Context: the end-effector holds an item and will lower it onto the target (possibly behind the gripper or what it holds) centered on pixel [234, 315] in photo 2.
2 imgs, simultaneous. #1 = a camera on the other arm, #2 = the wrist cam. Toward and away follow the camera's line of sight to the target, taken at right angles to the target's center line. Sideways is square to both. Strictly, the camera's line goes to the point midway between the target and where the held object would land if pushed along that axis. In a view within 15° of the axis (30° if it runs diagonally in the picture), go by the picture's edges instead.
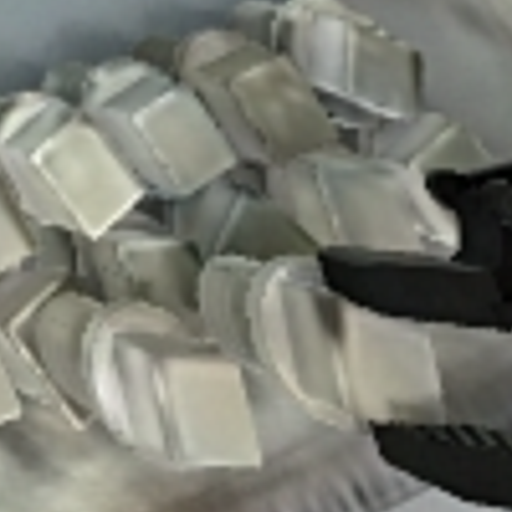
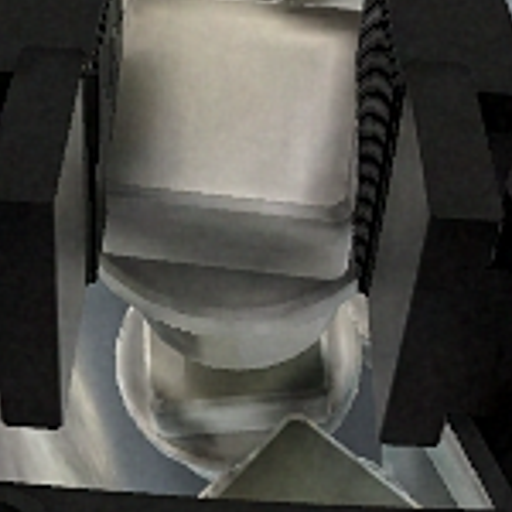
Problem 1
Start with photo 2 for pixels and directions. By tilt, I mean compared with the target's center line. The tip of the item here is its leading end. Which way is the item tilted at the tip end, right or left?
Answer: Left

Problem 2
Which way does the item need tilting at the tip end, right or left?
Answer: Right

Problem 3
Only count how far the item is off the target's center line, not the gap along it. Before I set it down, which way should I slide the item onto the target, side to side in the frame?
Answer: Left

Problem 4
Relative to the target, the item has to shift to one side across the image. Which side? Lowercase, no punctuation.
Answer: left

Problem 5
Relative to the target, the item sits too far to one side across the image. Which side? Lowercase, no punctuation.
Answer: right

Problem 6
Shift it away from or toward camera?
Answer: Away

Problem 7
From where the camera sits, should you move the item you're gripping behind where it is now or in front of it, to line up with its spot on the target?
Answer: Behind

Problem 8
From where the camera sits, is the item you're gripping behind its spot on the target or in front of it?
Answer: In front
